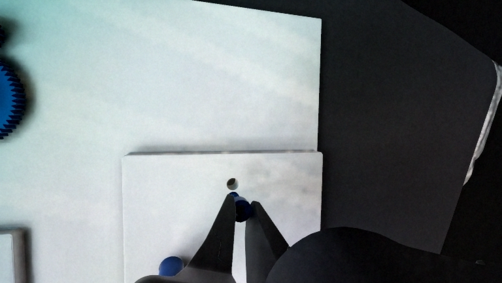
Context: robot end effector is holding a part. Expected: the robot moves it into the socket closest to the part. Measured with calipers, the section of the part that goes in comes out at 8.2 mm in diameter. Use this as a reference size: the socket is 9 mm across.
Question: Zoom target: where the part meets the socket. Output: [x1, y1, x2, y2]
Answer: [180, 140, 280, 240]
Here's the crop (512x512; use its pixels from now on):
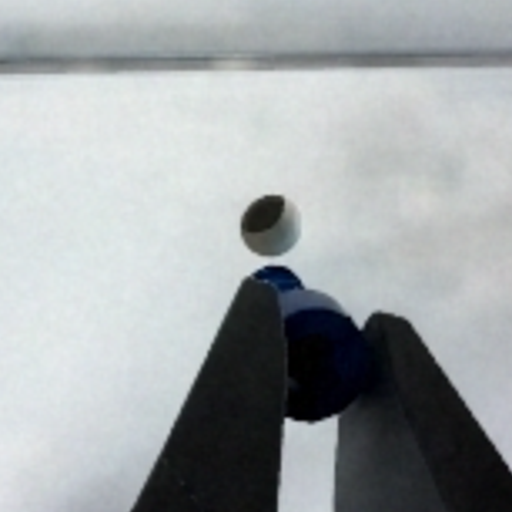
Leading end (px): (271,294)
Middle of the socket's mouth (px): (272,226)
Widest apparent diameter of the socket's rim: 63 px
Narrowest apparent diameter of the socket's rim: 58 px
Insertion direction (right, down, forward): [-0.25, -0.07, 0.96]
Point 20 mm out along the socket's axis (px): (300,263)
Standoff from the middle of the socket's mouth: 17.1 mm
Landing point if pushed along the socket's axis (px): (250,259)
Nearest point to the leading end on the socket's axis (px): (295,257)
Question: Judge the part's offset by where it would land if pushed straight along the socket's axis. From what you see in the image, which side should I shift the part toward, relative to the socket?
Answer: The right
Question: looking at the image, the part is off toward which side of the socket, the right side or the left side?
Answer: the left side
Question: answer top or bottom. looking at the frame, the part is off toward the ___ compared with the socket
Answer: bottom
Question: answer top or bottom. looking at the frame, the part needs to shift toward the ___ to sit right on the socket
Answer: top
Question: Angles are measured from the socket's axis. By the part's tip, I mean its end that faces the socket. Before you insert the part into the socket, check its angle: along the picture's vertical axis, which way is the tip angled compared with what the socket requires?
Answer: Down
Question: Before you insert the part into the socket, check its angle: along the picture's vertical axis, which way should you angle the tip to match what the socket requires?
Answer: Up
